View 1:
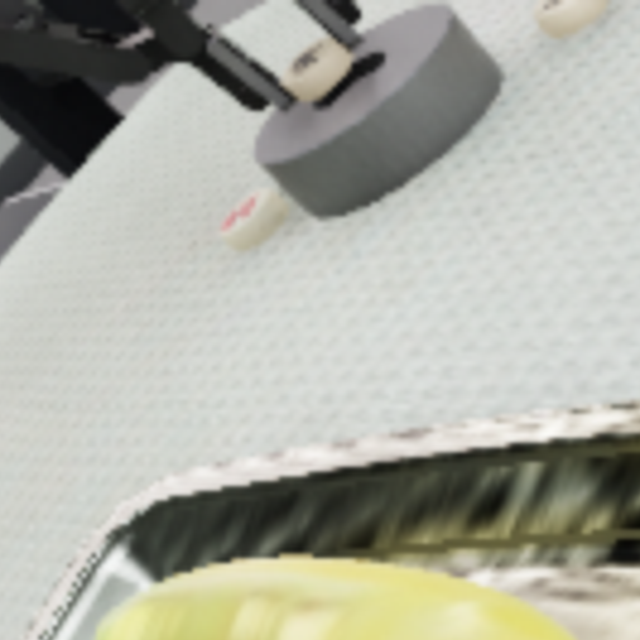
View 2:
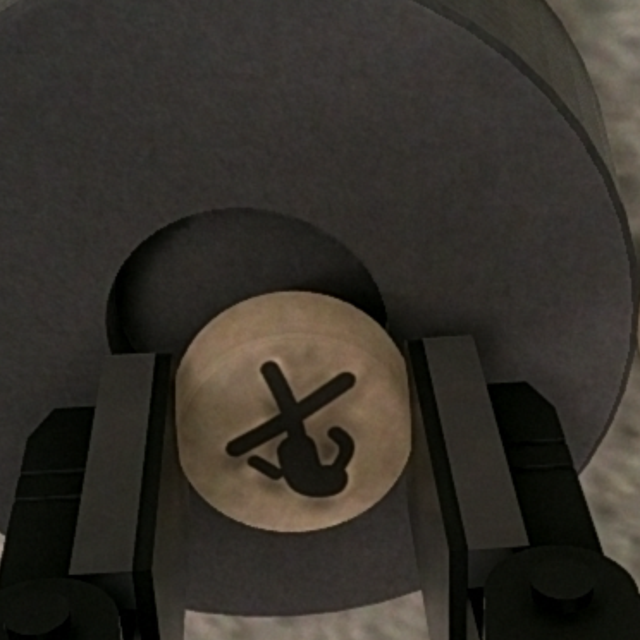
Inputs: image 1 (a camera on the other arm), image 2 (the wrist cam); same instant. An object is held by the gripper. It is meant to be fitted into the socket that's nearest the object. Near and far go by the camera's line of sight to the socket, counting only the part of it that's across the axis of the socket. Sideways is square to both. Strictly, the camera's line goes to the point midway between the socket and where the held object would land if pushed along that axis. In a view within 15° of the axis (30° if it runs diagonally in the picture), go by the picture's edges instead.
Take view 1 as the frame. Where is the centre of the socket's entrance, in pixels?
(349, 80)
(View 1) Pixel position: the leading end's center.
(328, 78)
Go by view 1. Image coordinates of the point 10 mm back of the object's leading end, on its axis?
(307, 60)
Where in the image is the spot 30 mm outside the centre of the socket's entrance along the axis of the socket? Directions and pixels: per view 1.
(292, 19)
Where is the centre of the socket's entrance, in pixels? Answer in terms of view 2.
(247, 332)
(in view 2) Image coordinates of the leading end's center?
(291, 385)
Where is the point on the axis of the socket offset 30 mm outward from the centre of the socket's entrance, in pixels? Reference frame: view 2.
(220, 511)
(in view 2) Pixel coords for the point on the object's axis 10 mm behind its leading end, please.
(294, 438)
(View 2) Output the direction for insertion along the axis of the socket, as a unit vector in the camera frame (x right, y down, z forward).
[0.00, -0.56, 0.83]
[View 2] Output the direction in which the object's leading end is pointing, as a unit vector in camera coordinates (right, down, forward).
[-0.08, -0.52, 0.85]
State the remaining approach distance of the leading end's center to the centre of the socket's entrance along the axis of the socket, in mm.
4 mm
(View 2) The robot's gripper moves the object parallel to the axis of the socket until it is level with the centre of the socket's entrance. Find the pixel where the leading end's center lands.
(294, 363)
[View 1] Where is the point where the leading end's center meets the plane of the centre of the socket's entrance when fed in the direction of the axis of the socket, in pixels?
(336, 86)
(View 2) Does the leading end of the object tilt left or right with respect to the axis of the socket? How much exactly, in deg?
left, 5°
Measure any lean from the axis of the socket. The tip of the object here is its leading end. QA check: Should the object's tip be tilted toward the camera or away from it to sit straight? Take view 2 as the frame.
The tip should be tilted 3° toward the camera.
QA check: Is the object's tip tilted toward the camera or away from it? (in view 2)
The tip is tilted 3° away from the camera.
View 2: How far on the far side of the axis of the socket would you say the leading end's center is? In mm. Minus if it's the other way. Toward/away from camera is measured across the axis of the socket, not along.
3
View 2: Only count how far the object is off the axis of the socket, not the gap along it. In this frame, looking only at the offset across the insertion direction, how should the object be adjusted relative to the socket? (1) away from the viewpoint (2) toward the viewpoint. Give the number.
2
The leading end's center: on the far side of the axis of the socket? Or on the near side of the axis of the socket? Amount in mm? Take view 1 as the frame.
far side, 4 mm
